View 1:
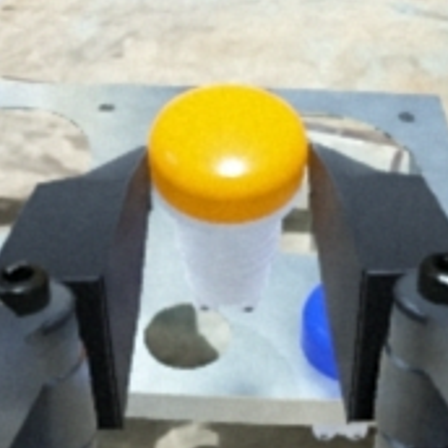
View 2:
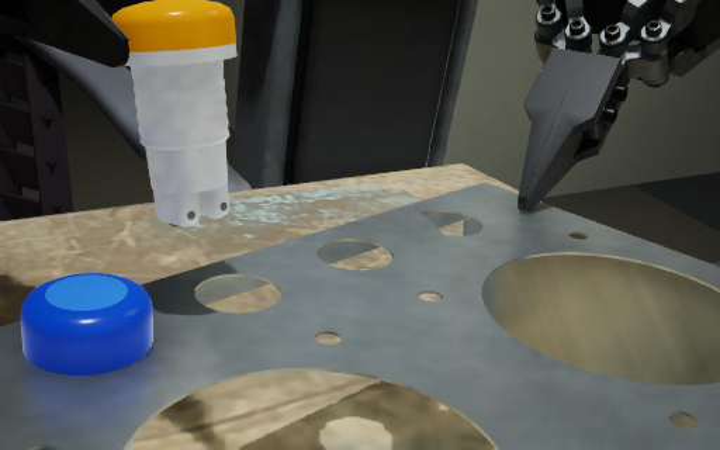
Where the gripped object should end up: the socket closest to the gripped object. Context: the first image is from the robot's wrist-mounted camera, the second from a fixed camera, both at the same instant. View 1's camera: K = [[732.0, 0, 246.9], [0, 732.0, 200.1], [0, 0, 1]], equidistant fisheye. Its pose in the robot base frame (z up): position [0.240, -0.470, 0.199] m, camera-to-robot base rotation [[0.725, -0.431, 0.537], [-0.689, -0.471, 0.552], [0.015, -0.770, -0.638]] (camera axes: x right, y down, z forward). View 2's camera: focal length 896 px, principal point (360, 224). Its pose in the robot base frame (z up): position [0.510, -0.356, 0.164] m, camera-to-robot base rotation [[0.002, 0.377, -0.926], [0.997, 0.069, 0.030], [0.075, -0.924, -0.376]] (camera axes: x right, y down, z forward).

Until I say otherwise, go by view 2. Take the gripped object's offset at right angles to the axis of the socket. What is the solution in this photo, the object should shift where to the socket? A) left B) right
B
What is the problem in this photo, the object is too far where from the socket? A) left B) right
A
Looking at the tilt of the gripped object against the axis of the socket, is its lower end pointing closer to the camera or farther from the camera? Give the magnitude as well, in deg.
Closer, 7°
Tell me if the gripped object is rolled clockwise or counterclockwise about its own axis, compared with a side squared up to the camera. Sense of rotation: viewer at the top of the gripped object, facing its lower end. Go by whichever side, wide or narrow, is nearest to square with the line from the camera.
Counterclockwise
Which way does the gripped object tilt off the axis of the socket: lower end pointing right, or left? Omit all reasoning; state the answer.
Right
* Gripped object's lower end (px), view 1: (227, 293)
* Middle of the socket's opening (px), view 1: (187, 334)
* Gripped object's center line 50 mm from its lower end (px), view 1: (228, 125)
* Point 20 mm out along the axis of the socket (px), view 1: (183, 277)
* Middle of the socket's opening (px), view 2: (238, 292)
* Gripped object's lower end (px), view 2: (193, 220)
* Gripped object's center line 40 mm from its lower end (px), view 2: (175, 48)
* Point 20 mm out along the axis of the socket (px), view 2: (240, 218)
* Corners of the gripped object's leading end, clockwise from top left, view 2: (155, 223), (203, 210), (231, 217), (183, 231)
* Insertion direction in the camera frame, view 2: [-0.07, 0.92, 0.38]
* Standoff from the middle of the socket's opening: 20.2 mm
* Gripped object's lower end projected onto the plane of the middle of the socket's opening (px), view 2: (193, 296)
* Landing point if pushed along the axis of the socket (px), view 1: (227, 351)
